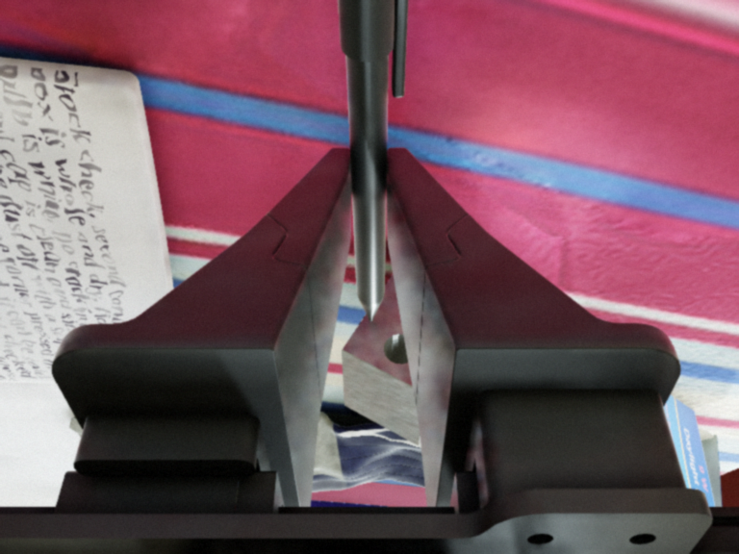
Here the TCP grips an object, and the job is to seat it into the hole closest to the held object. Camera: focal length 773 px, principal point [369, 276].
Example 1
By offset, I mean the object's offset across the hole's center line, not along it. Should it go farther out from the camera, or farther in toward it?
Farther in toward the camera, 8 mm.

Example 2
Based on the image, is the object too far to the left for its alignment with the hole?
Yes
